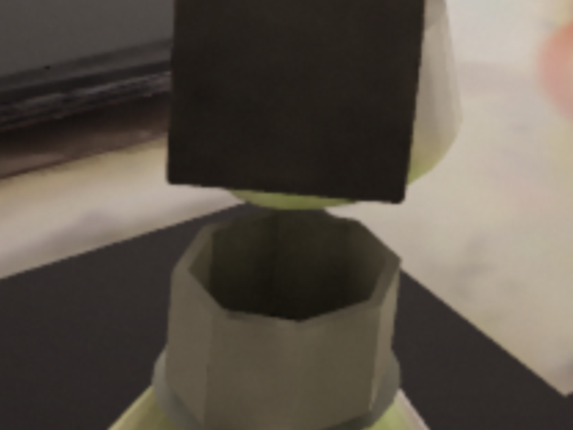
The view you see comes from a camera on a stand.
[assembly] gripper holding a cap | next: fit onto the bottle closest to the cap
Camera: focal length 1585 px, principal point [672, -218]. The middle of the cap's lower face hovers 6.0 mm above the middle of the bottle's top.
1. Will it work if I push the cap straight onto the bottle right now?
No. Swing the cap's upper end 12 deg right, pivoting on its leading end. Move the cap 3.6 mm left and 13.9 mm towards the camera. Then push it straight on.
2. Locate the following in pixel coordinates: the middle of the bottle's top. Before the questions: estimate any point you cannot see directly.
[290, 265]
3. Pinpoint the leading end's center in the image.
[336, 151]
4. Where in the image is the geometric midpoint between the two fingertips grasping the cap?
[316, 93]
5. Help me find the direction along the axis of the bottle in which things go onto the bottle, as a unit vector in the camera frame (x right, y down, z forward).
[-0.14, 0.96, 0.24]
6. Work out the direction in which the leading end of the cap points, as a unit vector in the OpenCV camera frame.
[0.06, 0.97, 0.24]
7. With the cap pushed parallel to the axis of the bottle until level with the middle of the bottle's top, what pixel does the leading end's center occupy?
[331, 199]
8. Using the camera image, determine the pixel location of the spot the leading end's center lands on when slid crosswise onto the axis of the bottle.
[295, 214]
